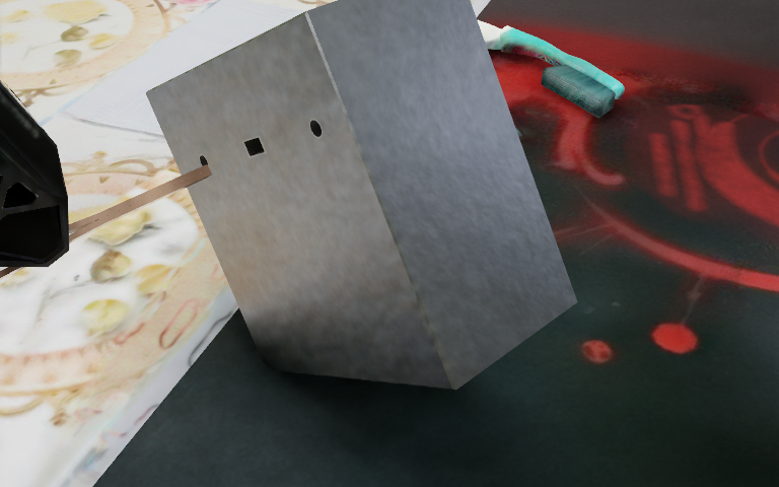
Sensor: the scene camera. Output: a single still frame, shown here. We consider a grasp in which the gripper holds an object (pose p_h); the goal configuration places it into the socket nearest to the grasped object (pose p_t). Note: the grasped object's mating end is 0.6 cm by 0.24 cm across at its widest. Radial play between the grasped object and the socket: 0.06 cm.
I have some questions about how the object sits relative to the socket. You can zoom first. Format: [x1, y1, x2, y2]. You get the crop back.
[50, 80, 280, 310]
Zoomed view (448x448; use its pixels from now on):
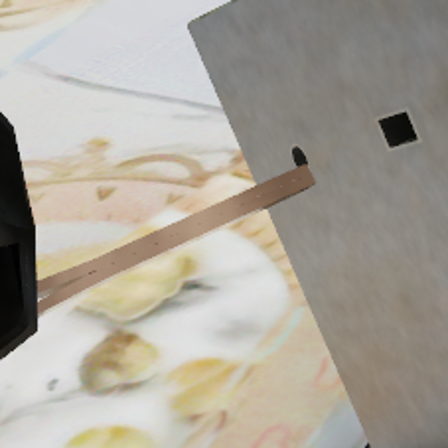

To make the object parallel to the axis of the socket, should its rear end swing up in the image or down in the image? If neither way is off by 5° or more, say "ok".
ok

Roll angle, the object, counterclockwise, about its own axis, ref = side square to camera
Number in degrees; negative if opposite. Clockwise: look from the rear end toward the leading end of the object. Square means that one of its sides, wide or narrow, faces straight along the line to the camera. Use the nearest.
4

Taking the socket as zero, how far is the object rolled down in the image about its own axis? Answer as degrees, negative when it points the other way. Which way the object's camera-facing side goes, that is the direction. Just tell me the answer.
-8

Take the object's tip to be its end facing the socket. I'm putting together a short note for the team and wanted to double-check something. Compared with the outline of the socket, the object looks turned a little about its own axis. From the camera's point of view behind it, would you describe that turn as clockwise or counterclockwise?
Counterclockwise

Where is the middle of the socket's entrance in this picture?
[398, 130]

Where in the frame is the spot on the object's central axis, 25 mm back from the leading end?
[112, 266]

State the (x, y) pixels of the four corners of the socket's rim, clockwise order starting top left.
[378, 120], [406, 111], [418, 140], [389, 148]

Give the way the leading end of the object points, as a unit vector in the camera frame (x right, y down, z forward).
[0.73, -0.43, 0.54]

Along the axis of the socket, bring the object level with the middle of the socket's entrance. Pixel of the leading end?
[398, 136]

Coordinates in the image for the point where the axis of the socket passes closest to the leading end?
[305, 170]

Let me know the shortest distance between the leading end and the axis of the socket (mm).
0.9 mm
